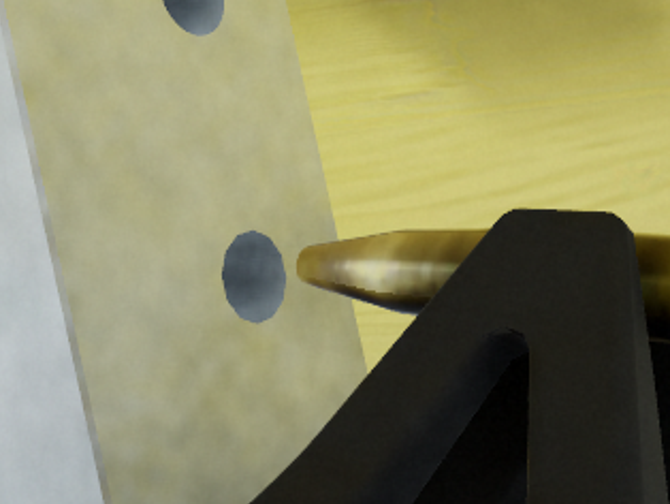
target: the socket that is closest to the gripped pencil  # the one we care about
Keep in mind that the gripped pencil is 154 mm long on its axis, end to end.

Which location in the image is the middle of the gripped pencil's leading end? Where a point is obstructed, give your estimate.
(309, 264)
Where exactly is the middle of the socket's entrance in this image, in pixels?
(255, 276)
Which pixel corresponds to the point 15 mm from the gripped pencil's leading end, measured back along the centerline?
(402, 270)
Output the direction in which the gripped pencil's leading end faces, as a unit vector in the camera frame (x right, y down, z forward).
[-0.82, 0.04, 0.57]
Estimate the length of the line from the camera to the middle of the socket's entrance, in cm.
15.9 cm
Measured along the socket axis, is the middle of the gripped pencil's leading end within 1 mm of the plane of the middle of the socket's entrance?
No
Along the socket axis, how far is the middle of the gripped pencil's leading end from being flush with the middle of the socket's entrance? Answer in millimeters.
12.7 mm
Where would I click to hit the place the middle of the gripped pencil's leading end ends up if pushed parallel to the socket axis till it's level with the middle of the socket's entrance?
(235, 276)
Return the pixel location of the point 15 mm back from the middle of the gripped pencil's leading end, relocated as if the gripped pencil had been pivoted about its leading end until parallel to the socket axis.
(406, 249)
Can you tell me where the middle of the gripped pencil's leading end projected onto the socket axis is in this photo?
(329, 265)
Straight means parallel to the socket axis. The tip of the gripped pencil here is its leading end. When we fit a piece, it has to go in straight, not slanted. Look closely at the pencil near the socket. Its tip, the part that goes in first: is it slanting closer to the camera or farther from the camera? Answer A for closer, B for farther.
B
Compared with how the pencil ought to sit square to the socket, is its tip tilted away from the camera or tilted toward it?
Away from the camera
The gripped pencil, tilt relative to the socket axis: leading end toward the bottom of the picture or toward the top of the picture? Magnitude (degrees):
Up, 9°
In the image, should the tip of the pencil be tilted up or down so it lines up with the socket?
down
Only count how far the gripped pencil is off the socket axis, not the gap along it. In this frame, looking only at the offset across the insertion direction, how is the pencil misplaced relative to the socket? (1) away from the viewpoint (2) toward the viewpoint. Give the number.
2
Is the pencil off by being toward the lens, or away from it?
Toward the lens, 3.9 mm.
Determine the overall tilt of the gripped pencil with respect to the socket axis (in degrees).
10°
